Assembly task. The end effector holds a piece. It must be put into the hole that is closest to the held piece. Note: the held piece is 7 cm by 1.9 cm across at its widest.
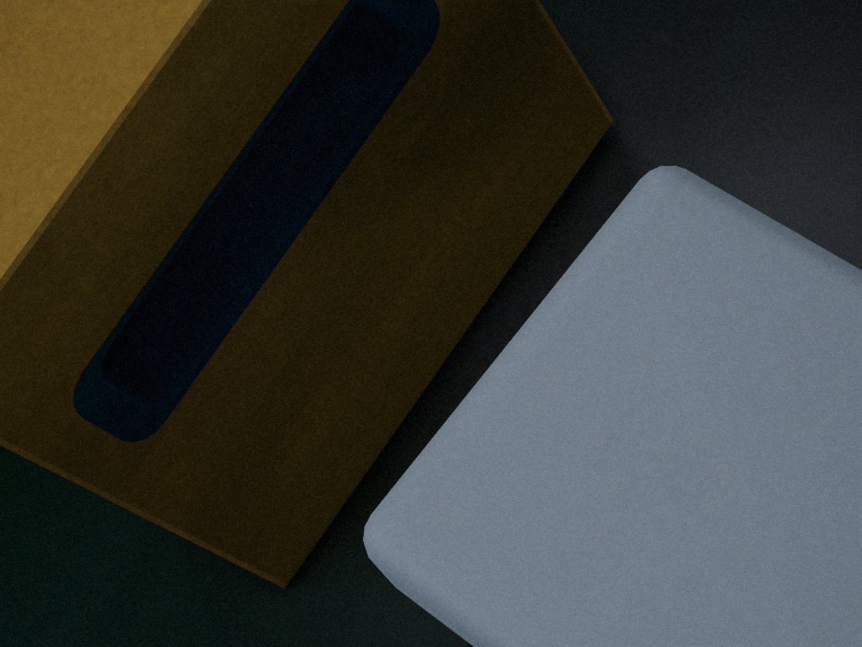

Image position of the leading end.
[516, 360]
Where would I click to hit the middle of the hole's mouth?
[263, 204]
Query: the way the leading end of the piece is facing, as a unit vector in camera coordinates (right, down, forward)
[-0.74, -0.49, 0.46]
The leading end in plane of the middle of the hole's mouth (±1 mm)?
no
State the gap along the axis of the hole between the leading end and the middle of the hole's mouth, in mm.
58.8 mm
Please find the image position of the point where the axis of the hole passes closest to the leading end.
[549, 389]
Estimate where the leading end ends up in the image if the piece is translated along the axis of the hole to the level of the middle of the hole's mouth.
[221, 170]
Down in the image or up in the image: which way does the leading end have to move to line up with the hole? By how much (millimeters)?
down, 0.9 mm
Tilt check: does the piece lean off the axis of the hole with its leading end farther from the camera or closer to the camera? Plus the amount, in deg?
farther, 1°
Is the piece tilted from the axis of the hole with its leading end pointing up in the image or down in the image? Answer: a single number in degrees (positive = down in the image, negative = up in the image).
-1
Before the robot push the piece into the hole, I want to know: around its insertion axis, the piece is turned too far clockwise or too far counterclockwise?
Too far clockwise
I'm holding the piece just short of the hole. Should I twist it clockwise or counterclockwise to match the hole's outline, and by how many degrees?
Counterclockwise, 7 degrees.
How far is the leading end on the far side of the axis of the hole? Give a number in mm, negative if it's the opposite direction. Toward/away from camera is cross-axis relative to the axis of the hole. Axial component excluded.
-15.3
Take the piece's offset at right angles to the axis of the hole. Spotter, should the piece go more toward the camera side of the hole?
No
